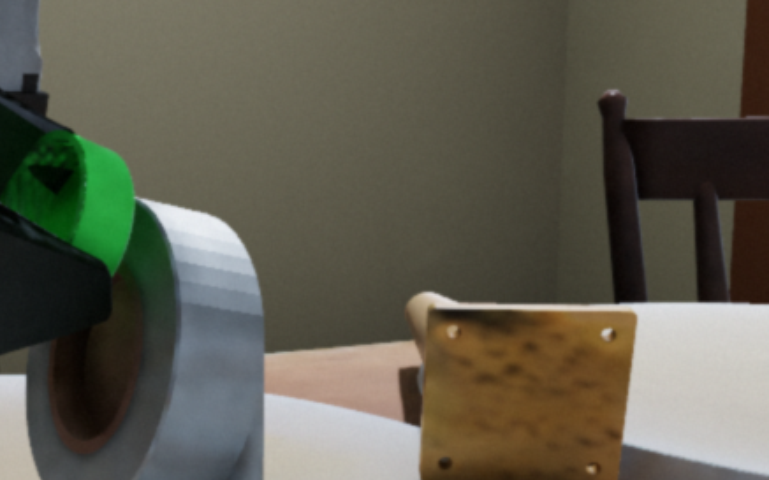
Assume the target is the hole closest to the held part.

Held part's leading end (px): (87, 233)
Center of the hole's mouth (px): (91, 352)
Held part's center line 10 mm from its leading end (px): (42, 217)
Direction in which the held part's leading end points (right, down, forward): [0.78, 0.27, 0.57]
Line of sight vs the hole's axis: 63°
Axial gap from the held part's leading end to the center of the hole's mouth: 5 mm
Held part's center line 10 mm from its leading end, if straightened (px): (39, 223)

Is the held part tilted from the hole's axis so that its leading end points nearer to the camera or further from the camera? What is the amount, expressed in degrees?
Further, 5°

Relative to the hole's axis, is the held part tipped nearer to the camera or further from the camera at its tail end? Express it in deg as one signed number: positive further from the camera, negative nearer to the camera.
-5

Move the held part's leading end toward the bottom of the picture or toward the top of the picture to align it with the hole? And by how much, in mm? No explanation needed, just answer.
Down, 22 mm

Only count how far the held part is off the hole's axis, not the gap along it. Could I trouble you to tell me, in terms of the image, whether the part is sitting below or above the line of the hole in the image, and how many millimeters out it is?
Above, 22 mm

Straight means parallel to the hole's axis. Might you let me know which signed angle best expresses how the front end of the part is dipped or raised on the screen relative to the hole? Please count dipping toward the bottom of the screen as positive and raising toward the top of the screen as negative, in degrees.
+6°
